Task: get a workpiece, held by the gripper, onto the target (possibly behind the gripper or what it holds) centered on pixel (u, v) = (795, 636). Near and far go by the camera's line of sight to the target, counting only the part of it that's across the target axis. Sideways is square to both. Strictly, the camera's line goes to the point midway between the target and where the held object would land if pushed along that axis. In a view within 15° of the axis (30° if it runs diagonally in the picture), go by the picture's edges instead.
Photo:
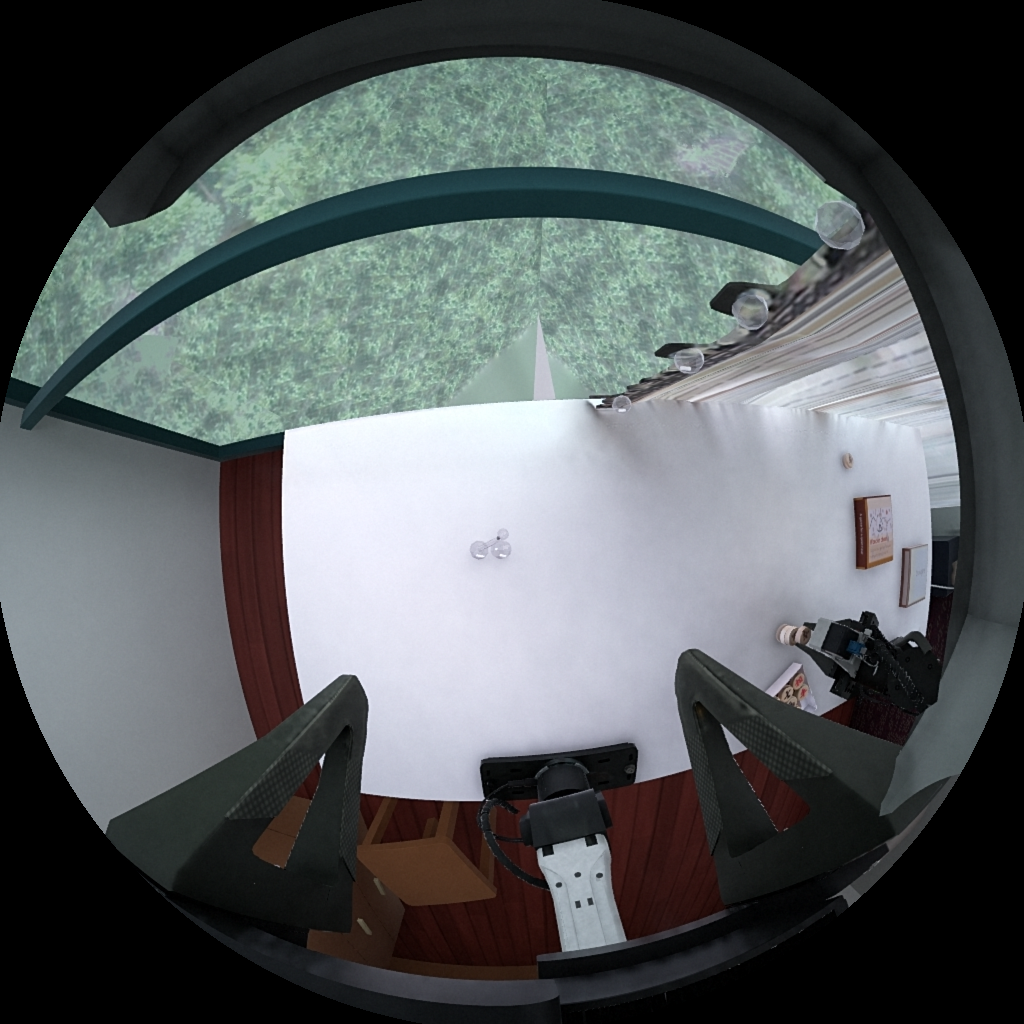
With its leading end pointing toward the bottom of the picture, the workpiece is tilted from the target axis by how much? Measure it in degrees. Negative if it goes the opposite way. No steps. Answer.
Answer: -1
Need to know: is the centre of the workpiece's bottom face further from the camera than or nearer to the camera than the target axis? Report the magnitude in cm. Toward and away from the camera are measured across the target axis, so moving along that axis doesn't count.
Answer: Unclear from this view: somewhere between 1.10 cm nearer and 0.10 cm nearer. A closer look or another angle would help.
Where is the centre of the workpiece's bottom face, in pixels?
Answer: (800, 634)
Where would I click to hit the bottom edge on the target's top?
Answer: (791, 645)
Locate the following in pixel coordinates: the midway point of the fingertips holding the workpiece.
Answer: (800, 634)
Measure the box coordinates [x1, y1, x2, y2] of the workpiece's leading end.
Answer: [794, 625, 806, 644]
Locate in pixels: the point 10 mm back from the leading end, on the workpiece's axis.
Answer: (805, 636)
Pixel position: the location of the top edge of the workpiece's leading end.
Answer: (804, 625)
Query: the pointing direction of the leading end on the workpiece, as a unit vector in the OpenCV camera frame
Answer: [-0.04, 0.03, 1.00]
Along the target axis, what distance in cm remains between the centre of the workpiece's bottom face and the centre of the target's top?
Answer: 1.18 cm
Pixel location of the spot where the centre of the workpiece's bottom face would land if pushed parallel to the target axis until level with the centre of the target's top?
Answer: (795, 632)
